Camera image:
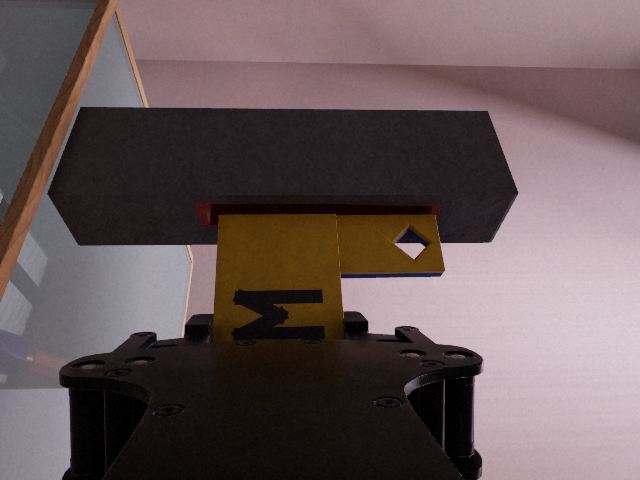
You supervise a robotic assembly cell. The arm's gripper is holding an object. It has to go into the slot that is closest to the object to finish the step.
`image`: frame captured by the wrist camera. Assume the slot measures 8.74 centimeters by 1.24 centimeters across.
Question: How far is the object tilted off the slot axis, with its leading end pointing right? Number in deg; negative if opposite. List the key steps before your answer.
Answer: Leading end at (328, 218)
30 mm back along its center line: (333, 291)
If it were straight, that would be at (332, 285)
The difference has a component of 0.2 px right
At about 2.82 px/mm, that's 0.2 / 2.82 = 0.1 mm
Its rear end leans asin(0.1 / 30) = 0° that way
Answer: 0
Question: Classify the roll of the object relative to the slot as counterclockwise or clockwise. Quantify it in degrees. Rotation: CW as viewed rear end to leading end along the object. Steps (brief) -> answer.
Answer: Across its leading end, its midline runs from (220, 219) to (432, 218)
Matched to the slot, that would run from (220, 220) to (433, 217)
So it's rolled about 1° clockwise
Answer: Clockwise, 1°
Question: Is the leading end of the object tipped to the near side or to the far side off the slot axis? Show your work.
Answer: If it were straight, the object would be seen about 51° from end-on
It's seen about 60° from end-on
Its rear end leans 60 - 51 = 9° to the far side, so its leading end points to the near side
Answer: Near side
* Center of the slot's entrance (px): (320, 214)
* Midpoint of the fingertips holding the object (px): (277, 339)
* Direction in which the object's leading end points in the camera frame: [-0.05, -0.88, 0.46]
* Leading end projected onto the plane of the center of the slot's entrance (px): (328, 213)
